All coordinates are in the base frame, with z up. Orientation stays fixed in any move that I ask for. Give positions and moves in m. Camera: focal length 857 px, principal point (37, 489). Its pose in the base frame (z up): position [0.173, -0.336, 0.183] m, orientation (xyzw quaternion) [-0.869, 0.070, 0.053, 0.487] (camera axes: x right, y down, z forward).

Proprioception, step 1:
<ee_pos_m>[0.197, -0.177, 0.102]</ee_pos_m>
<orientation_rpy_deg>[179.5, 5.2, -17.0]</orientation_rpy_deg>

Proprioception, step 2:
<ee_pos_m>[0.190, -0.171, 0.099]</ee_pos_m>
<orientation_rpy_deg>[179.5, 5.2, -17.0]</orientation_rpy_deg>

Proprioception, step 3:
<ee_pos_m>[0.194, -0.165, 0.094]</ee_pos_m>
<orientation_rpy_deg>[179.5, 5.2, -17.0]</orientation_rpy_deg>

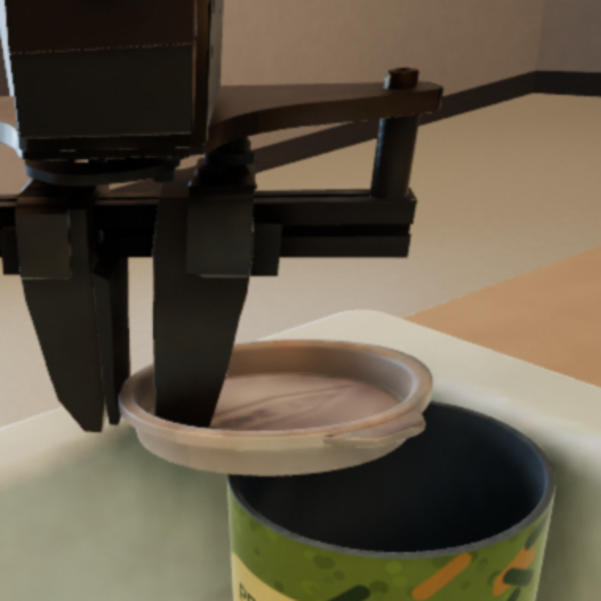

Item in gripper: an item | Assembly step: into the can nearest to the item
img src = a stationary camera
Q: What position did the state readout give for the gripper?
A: [0.194, -0.165, 0.094]
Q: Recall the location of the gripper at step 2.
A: [0.190, -0.171, 0.099]
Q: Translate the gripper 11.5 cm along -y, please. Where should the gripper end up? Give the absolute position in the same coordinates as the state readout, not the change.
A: [0.194, -0.280, 0.094]
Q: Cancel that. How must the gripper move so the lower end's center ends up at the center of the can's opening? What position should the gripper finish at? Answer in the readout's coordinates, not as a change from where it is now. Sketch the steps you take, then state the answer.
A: Now at [0.194, -0.165, 0.094]
Move by [0.020, -0.012, -0.008]
x: 0.194 + 0.020 = 0.214
y: -0.165 - 0.012 = -0.177
z: 0.094 - 0.008 = 0.086
=> [0.214, -0.177, 0.086]
